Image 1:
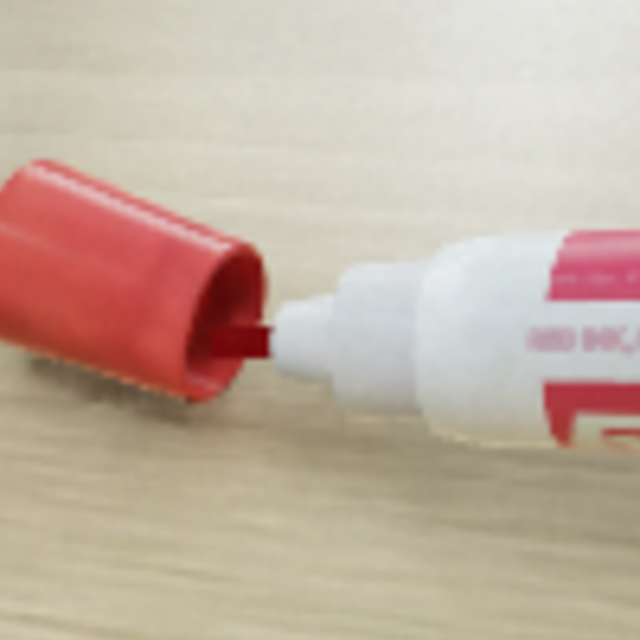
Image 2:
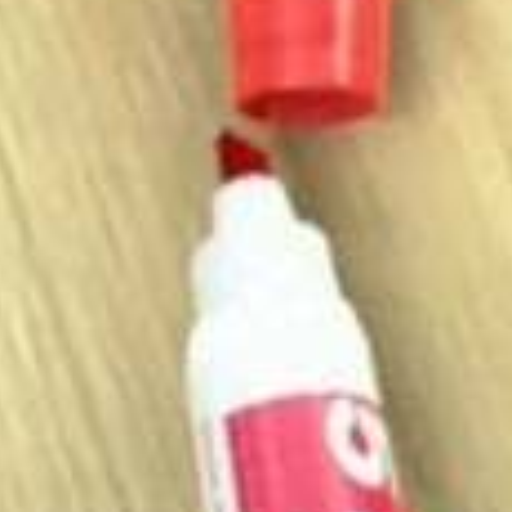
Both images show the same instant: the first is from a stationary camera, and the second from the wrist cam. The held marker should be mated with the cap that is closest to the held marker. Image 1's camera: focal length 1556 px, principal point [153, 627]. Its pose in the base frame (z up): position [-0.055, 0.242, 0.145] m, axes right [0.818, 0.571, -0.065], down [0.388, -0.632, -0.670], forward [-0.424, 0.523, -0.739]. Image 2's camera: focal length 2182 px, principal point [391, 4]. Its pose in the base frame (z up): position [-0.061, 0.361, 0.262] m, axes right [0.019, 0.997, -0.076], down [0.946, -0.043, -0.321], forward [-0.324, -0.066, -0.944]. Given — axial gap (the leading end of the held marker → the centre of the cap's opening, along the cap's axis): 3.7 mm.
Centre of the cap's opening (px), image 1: [224, 325]
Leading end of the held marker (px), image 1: [215, 342]
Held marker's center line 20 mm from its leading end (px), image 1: [435, 341]
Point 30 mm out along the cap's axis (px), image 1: [524, 434]
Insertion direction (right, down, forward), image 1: [-0.82, -0.39, 0.43]
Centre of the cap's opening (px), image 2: [306, 107]
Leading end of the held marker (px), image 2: [231, 135]
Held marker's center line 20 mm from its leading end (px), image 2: [263, 323]
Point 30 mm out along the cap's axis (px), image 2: [308, 417]
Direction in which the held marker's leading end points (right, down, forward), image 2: [-0.19, -0.81, 0.55]
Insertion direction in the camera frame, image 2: [-0.02, -0.95, 0.33]
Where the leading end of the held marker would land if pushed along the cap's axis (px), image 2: [231, 98]
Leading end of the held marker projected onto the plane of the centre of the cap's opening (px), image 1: [180, 329]
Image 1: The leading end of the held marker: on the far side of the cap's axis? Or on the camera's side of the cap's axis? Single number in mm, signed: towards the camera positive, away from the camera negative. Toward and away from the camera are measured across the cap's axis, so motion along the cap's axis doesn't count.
7.8
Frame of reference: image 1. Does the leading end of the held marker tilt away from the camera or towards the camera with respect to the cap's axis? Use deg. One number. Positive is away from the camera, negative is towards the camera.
2
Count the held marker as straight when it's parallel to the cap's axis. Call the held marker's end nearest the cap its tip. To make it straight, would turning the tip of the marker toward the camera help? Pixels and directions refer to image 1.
Yes
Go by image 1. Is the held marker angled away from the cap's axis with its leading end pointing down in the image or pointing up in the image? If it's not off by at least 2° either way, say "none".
Down
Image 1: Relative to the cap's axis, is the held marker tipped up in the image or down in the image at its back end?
Up
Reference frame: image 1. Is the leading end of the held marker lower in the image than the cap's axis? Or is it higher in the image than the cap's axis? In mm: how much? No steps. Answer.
1.7 mm lower
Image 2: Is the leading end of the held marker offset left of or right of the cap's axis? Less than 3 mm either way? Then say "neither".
Left
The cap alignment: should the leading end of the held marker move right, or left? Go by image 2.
Right
